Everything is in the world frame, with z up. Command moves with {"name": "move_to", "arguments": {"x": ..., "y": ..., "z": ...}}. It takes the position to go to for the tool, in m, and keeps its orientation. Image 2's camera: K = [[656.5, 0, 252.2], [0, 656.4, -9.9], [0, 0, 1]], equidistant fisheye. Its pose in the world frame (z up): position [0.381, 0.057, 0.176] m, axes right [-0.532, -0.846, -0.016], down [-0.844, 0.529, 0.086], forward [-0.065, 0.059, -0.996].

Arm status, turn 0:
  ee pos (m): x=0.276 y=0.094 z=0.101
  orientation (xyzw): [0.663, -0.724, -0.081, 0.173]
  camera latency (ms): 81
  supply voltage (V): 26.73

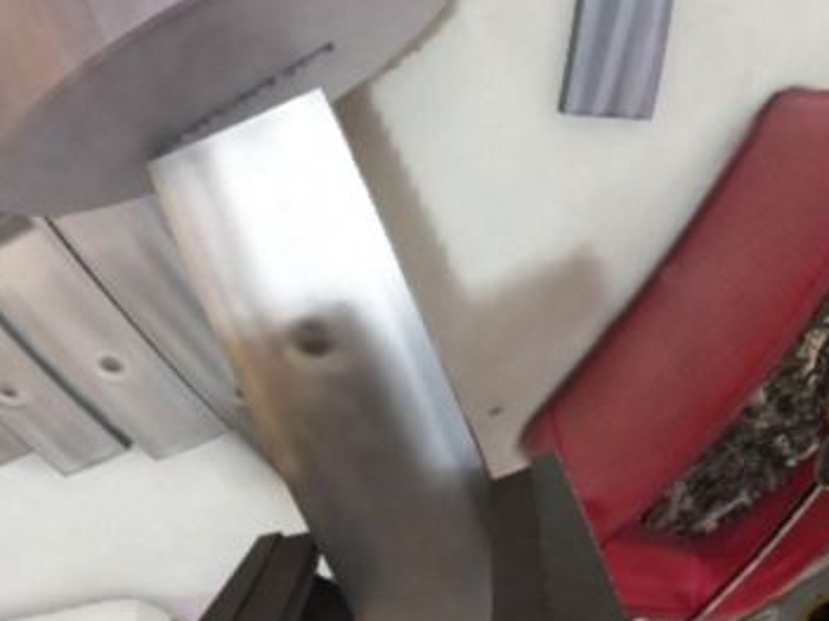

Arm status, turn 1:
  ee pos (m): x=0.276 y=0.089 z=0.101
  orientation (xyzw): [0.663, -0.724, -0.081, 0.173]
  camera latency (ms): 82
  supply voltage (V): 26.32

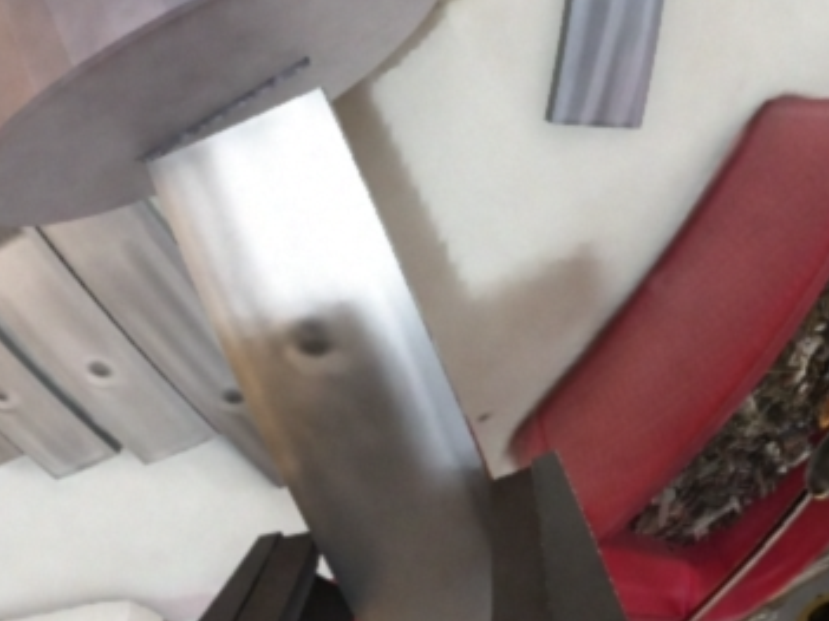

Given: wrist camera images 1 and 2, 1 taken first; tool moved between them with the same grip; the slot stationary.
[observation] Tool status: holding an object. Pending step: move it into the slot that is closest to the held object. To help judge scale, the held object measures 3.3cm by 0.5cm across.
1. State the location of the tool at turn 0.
x=0.276 y=0.094 z=0.101
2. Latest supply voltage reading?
26.32 V
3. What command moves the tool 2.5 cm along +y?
{"name": "move_to", "arguments": {"x": 0.276, "y": 0.114, "z": 0.101}}
